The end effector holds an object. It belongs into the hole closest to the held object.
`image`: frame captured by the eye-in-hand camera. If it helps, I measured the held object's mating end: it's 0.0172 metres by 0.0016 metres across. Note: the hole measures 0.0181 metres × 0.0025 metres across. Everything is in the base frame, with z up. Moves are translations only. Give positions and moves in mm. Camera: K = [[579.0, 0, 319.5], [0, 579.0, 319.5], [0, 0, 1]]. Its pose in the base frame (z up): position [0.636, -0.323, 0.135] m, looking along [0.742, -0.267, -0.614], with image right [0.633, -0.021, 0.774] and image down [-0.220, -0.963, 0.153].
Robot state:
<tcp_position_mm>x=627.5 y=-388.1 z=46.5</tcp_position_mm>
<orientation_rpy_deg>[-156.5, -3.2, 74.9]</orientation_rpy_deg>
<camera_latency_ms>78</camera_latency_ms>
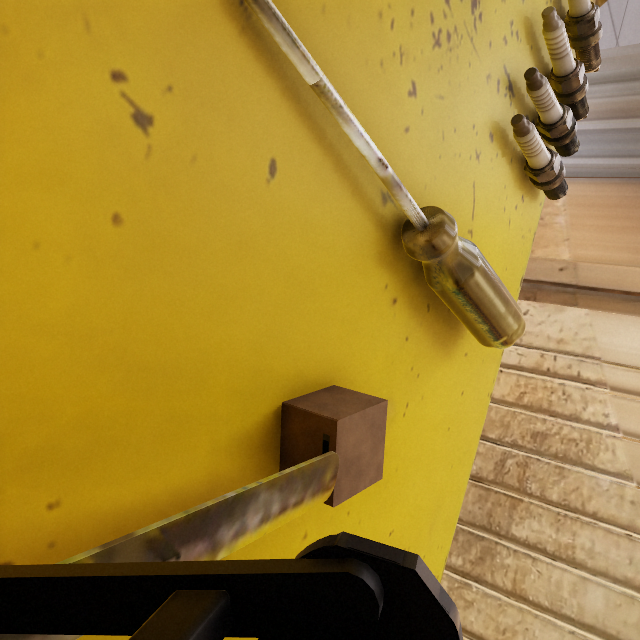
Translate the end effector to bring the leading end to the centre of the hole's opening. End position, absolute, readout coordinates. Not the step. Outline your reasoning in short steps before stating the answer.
Now at x=627.5 y=-388.1 z=46.5
Move by x=1.1 y=0.3 z=-5.7
x: 627.5 + 1.1 = 628.6
y: -388.1 + 0.3 = -387.8
z: 46.5 - 5.7 = 40.8
=> x=628.6 y=-387.8 z=40.8
